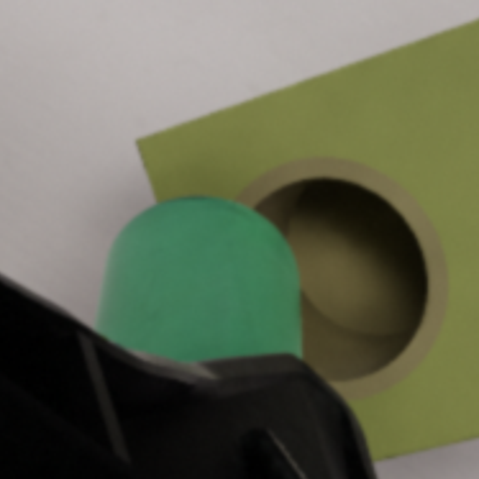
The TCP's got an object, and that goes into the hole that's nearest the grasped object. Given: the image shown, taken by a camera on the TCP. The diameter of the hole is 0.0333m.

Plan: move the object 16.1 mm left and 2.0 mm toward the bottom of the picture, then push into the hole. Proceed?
Not yet. That move goes the wrong way. Tilt the object's rear end 16.6° left and 19.2° toward the top of the picture, pivoting on its leading end. Shift the object 16.1 mm right and 2.0 mm toward the bottom of the picture. Then guide it straight in.
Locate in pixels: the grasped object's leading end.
(201, 278)
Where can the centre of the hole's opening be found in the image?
(325, 281)
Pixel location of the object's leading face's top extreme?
(200, 190)
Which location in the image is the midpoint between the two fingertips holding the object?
(166, 414)
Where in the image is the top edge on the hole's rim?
(328, 177)
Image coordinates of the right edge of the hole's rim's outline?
(429, 289)
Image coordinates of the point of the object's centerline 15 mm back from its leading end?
(197, 331)
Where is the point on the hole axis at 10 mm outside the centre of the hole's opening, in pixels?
(308, 294)
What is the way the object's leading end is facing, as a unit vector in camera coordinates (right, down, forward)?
[0.04, -0.57, 0.82]
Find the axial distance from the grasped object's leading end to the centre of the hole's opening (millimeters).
13.9
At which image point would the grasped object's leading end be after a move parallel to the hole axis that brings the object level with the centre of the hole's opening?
(230, 262)
